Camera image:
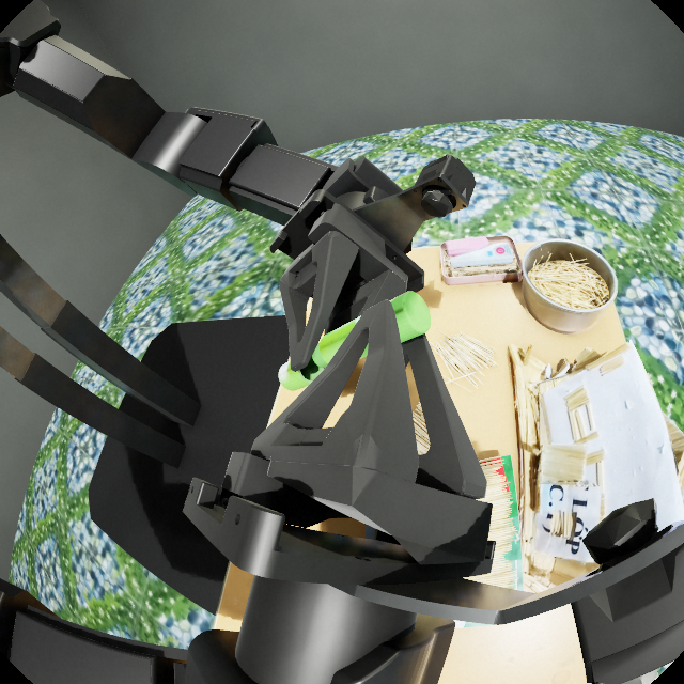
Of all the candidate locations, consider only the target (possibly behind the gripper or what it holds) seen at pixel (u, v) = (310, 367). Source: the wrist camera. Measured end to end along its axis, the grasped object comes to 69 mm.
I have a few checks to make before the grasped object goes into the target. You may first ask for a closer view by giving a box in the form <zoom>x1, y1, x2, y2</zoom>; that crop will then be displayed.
<zoom>270, 310, 380, 420</zoom>
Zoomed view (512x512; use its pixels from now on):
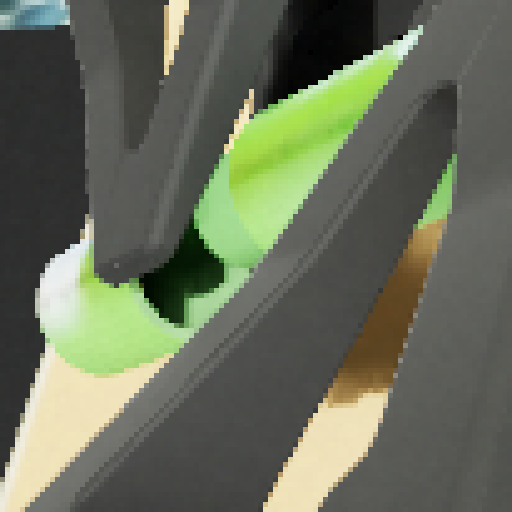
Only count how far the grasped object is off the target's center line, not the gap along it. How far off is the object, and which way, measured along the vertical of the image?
3 mm toward the top
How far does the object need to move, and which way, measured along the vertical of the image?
3 mm toward the bottom
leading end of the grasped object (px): x=242, y=211
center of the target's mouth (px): x=188, y=268
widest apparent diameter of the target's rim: 127 px
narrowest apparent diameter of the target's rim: 102 px
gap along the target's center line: 0.012 m
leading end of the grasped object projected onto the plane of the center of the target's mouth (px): x=189, y=237
